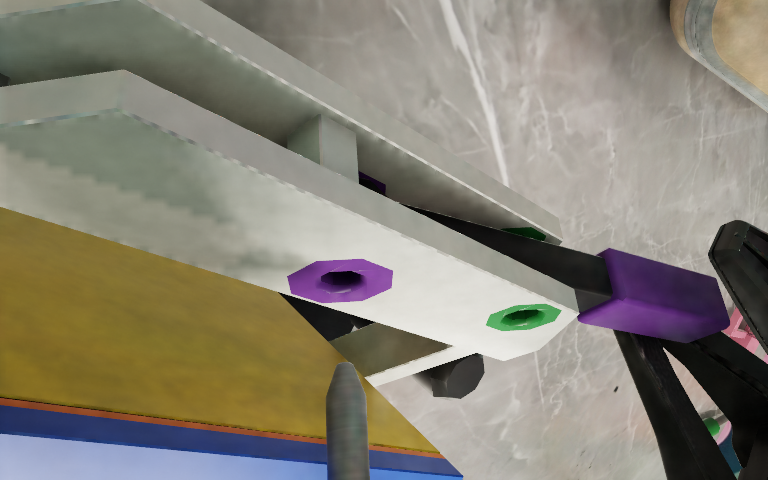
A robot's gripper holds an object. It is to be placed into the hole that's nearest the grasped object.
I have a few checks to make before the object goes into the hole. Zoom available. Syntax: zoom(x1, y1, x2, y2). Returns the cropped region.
zoom(120, 100, 500, 480)
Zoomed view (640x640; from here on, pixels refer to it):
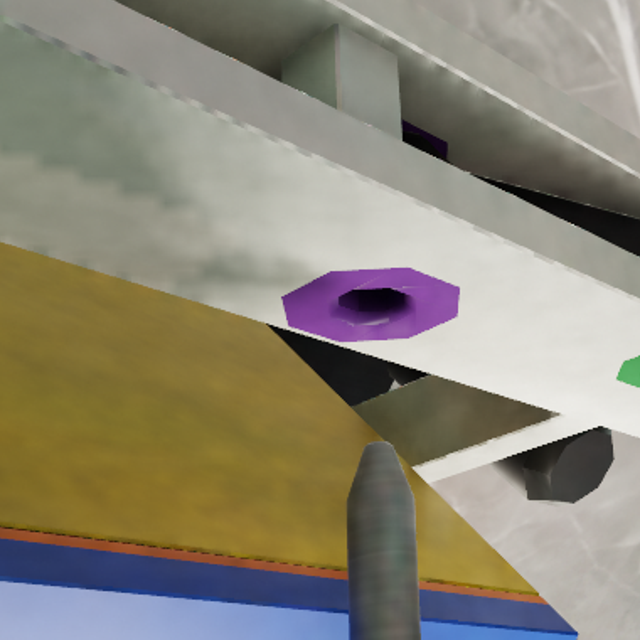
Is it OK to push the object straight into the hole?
Not yet. Tilt the object's back end 4 degrees nearer to the camera, pivoting on its leading end. Shift the object 3.2 mm further from the camera. Then slide it straight in.
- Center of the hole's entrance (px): (372, 307)
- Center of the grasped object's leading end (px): (378, 443)
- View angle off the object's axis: 76 degrees
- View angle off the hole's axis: 66 degrees
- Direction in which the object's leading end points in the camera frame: [-0.06, -0.91, 0.40]
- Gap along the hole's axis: 14.8 mm
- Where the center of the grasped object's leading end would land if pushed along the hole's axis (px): (371, 293)
